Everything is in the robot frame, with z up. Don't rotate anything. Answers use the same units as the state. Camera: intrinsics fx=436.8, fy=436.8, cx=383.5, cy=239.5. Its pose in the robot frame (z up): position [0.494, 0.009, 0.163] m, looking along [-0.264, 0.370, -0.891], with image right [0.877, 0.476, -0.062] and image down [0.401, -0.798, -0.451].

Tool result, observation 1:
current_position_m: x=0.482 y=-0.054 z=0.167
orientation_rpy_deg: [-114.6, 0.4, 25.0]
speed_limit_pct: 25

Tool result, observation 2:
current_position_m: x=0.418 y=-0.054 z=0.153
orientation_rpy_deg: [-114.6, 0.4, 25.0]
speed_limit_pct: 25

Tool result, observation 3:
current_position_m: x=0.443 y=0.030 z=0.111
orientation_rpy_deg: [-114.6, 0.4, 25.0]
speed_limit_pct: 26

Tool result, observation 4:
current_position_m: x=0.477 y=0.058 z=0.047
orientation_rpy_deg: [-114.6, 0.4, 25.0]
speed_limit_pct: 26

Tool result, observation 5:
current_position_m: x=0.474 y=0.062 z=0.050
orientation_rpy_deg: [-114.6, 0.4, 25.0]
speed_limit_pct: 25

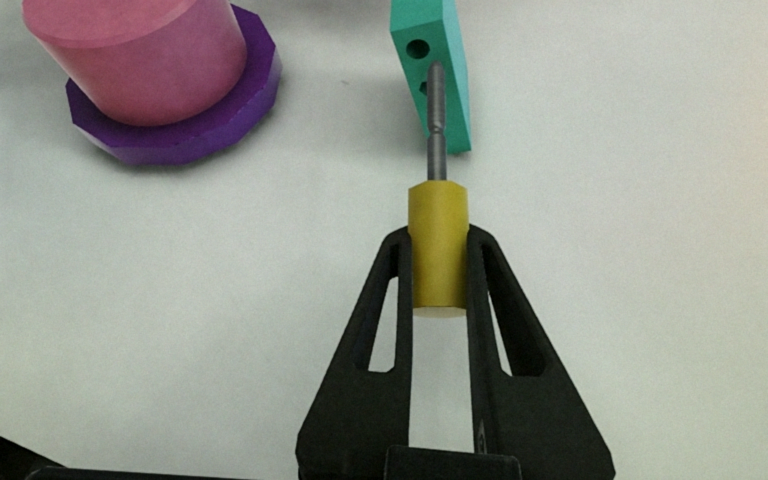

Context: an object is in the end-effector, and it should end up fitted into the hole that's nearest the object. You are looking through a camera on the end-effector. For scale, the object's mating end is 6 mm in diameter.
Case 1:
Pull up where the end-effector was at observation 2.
x=0.418 y=-0.054 z=0.153

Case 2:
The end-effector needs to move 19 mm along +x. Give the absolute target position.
x=0.493 y=0.062 z=0.050
